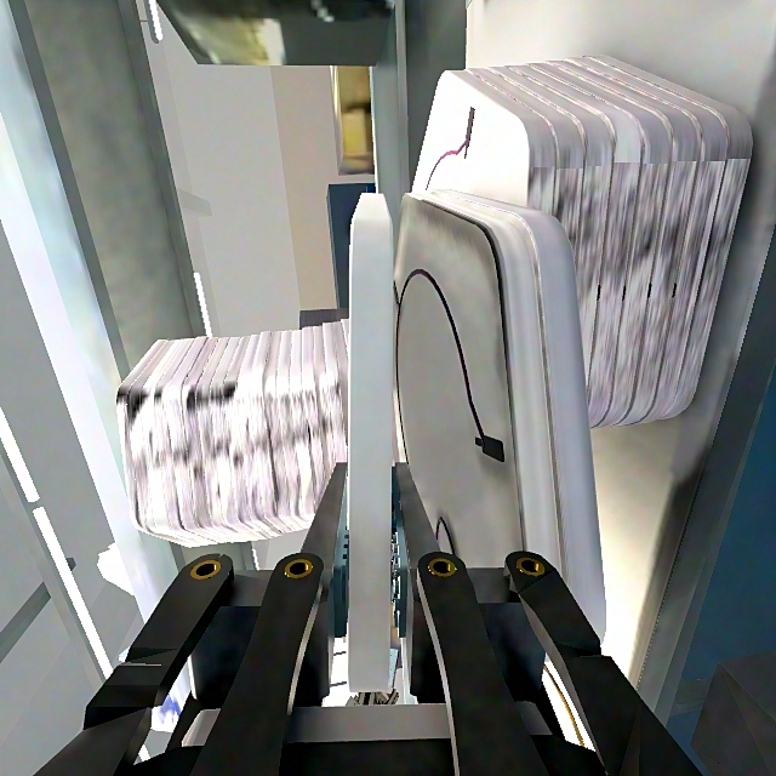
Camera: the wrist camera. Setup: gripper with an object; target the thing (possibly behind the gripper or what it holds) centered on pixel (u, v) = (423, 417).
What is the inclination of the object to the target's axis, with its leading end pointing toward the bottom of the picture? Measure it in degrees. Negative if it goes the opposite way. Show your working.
Leading end at [381, 423]
10 mm back along its center line: [364, 423]
If it were straight, that would be at [365, 425]
The difference has a component of 2.0 px toward the top of the picture
At about 1.68 px/mm, that's 2.0 / 1.68 = 1.2 mm
Its tail end leans asin(1.2 / 10) = 7° that way, so its leading end points toward the bottom of the picture
Answer: 7

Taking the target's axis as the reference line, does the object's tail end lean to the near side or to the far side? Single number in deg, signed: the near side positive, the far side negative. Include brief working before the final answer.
If it were straight, the object would be seen about 84° from end-on
It's seen about 89° from end-on
Its tail end leans 89 - 84 = 5° to the far side, so its leading end points to the near side
Answer: -5
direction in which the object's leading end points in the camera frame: [1.00, 0.01, 0.04]
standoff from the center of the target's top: 26.2 mm
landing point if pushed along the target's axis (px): [424, 418]
